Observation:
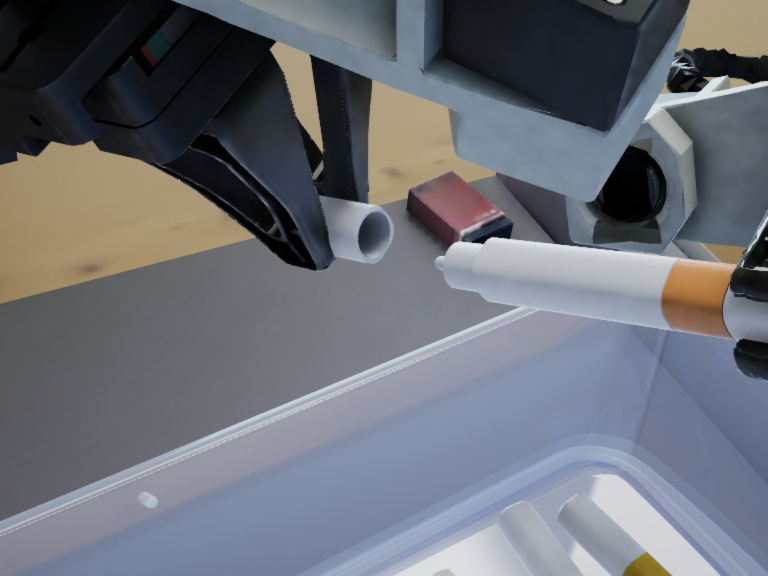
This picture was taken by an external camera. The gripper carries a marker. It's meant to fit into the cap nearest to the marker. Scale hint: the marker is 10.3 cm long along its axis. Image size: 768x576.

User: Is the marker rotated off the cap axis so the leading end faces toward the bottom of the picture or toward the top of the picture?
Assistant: down
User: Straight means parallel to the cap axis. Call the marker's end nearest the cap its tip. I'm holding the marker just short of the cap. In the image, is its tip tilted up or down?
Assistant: Down
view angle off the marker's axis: 50°
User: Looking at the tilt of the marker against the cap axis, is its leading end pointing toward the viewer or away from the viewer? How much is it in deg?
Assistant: 2° away
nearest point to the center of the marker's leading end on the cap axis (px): (440, 248)
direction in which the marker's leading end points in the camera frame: [-0.73, -0.12, 0.67]
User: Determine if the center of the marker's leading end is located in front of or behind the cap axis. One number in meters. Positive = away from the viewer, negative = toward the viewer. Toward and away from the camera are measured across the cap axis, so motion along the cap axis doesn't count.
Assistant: -0.0005
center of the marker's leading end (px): (436, 262)
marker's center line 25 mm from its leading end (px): (527, 274)
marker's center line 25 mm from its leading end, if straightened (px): (528, 281)
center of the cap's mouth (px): (374, 235)
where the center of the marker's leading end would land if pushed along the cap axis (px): (370, 248)
